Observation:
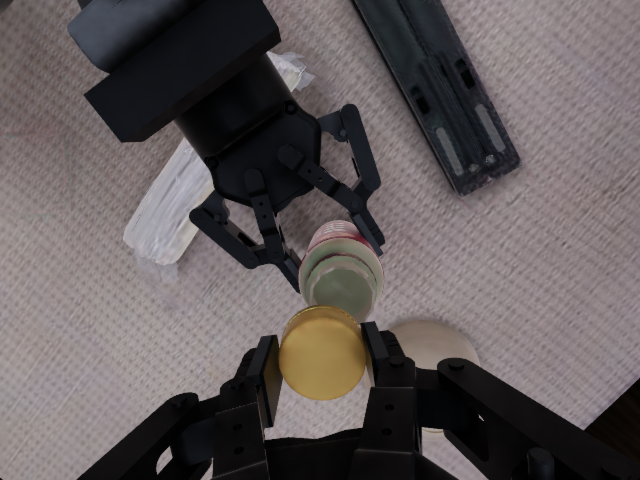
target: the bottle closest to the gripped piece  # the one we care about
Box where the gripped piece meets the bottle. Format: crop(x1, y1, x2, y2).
crop(200, 220, 440, 460)
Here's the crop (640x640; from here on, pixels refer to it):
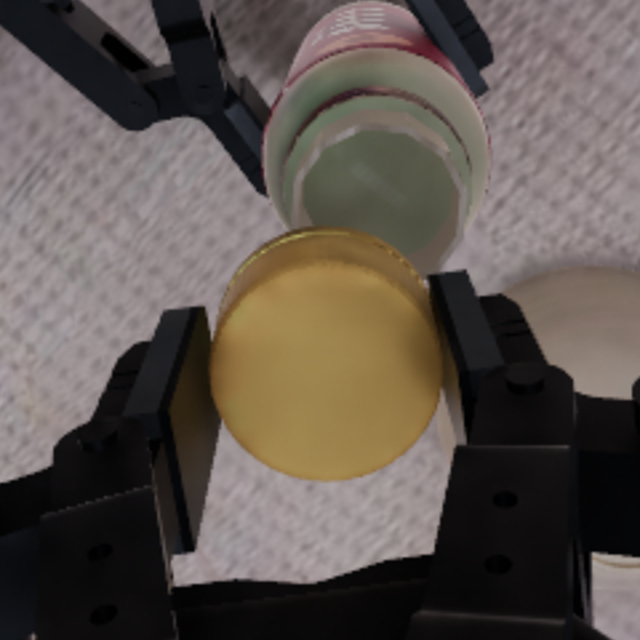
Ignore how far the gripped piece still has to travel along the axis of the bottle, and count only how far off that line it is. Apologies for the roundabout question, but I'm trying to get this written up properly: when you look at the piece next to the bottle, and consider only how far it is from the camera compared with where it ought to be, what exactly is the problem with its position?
It's too far from the camera
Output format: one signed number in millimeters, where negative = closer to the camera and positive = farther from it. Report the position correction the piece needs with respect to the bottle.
-19
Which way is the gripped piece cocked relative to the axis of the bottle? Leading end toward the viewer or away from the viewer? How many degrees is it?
away, 1°
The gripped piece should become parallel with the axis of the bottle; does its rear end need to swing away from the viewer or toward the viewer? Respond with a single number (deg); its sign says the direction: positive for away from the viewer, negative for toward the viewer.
1
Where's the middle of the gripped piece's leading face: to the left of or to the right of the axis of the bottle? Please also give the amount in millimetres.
left, 9 mm
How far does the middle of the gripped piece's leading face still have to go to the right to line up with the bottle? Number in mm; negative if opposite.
9
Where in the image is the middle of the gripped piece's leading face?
(326, 330)
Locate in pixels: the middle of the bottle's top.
(379, 210)
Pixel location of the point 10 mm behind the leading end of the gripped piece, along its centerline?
(326, 354)
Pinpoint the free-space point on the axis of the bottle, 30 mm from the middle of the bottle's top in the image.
(382, 268)
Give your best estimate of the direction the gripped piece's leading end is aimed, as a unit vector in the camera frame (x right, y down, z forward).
[0.01, -0.14, 0.99]
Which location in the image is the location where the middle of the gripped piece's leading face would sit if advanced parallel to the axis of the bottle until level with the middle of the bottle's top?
(328, 304)
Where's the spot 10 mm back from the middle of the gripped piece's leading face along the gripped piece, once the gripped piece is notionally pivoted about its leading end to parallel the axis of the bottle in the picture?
(324, 355)
